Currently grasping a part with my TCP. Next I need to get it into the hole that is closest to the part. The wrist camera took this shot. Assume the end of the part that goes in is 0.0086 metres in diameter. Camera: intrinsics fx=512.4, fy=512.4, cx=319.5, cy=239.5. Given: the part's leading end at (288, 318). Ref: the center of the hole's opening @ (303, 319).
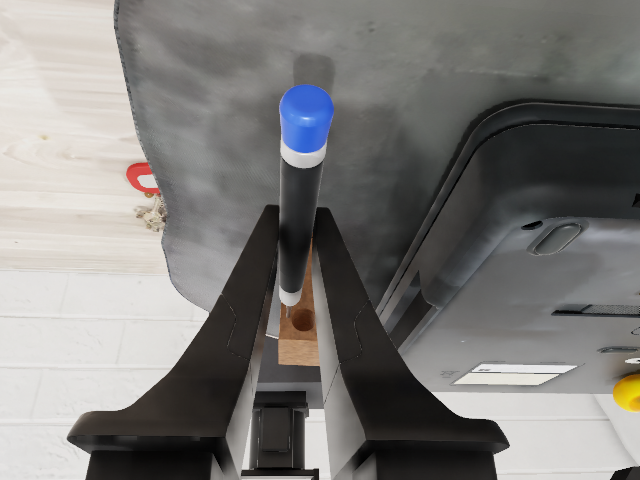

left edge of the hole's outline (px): (291, 318)
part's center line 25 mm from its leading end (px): (290, 289)
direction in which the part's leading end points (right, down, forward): [-0.09, 0.54, 0.83]
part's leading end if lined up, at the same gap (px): (303, 318)
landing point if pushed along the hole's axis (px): (288, 319)
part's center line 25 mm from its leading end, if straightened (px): (289, 294)

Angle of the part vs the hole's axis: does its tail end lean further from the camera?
yes

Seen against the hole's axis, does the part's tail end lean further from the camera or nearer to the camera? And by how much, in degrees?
further, 4.8°

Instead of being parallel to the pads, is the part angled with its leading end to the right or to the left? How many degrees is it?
0.0°

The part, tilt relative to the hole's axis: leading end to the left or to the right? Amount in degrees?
left, 0.8°

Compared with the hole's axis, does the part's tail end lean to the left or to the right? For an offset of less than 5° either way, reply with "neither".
neither

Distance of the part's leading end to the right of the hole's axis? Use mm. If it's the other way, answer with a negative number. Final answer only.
-6.2

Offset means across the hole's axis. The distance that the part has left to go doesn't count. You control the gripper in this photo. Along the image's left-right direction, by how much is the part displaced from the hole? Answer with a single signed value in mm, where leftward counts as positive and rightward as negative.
+6.2 mm
